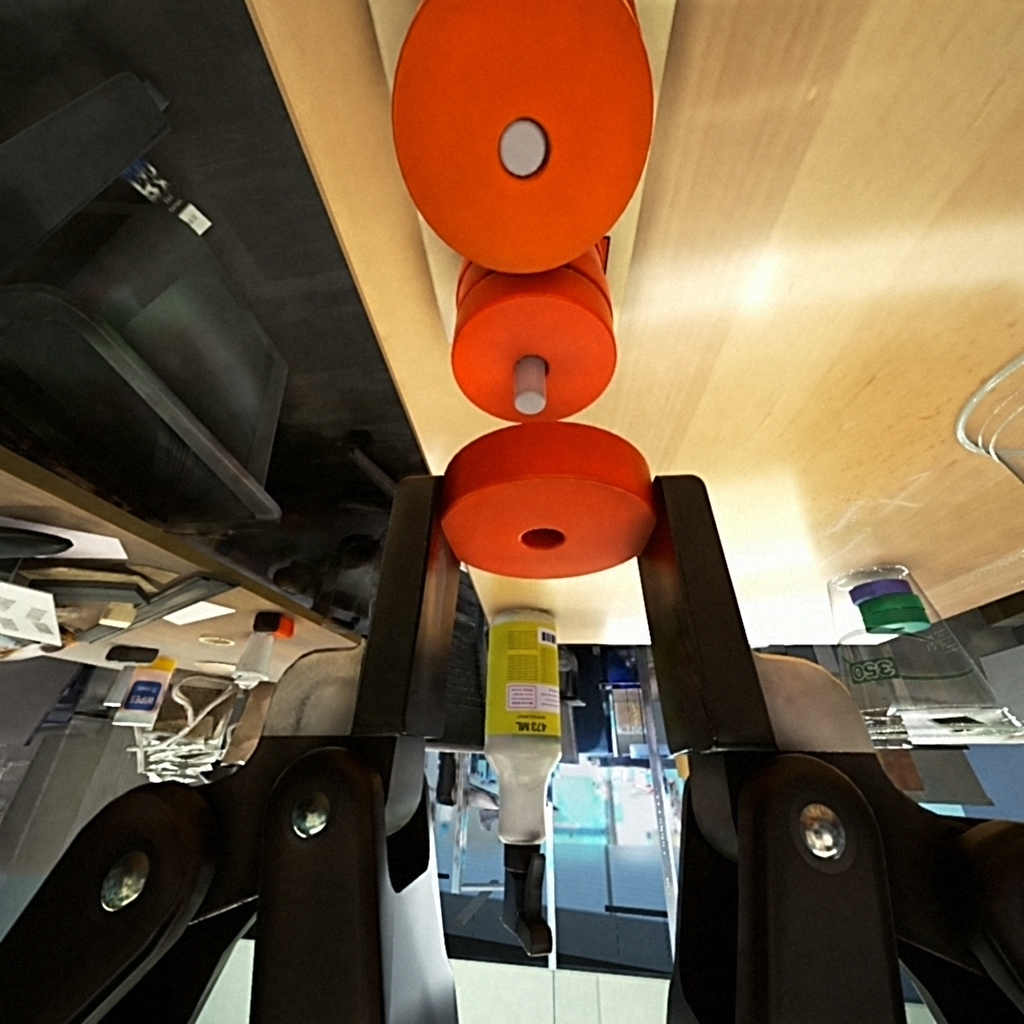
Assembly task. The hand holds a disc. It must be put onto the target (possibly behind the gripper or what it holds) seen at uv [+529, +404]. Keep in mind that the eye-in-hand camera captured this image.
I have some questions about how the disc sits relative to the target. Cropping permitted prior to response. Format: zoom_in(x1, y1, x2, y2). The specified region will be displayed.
zoom_in(390, 290, 740, 640)
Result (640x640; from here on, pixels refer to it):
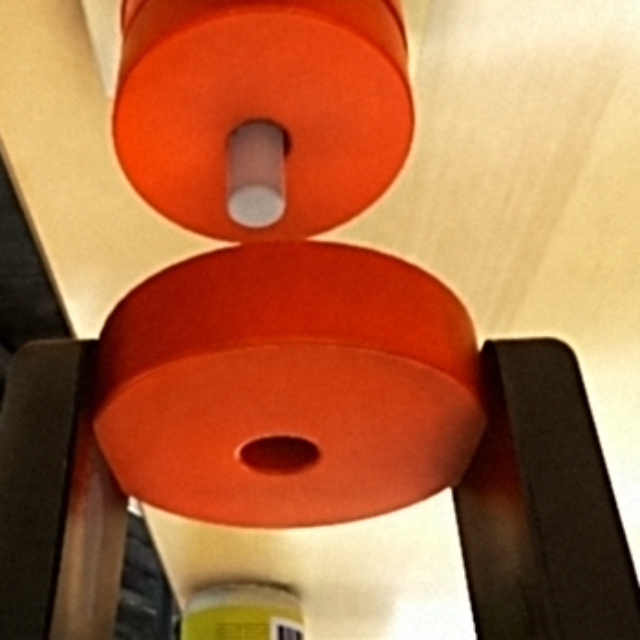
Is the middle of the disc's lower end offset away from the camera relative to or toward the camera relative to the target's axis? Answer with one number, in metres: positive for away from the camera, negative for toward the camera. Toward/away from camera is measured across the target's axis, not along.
-0.0023
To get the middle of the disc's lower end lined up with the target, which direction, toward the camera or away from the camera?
away
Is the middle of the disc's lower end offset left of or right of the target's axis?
right
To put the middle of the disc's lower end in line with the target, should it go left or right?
left
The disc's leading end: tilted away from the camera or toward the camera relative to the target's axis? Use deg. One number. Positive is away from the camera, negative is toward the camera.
1
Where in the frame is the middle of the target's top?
[255, 208]
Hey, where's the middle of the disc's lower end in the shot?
[283, 364]
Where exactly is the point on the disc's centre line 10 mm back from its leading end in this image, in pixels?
[286, 454]
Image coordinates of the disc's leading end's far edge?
[282, 450]
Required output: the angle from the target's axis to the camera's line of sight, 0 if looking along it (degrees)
46 degrees
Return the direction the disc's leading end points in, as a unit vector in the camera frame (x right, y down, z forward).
[0.01, -0.86, 0.51]
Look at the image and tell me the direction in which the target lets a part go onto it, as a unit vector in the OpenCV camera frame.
[0.02, -0.87, 0.50]
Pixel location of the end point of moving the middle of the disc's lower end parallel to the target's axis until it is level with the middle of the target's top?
[278, 193]
